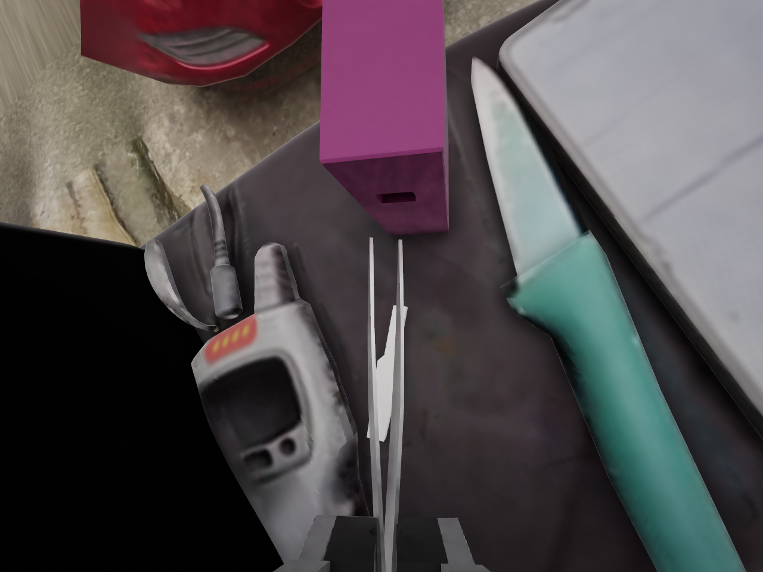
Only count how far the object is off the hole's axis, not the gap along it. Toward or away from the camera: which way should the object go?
Toward the camera
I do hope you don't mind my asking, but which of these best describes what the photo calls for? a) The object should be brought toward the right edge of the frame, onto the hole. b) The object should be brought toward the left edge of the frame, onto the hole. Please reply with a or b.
a
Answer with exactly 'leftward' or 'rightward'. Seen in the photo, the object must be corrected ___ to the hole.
rightward
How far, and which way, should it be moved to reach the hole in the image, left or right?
2.8 mm right
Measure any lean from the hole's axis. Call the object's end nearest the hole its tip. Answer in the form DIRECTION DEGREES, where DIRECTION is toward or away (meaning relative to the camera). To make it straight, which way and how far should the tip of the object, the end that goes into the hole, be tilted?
toward 6
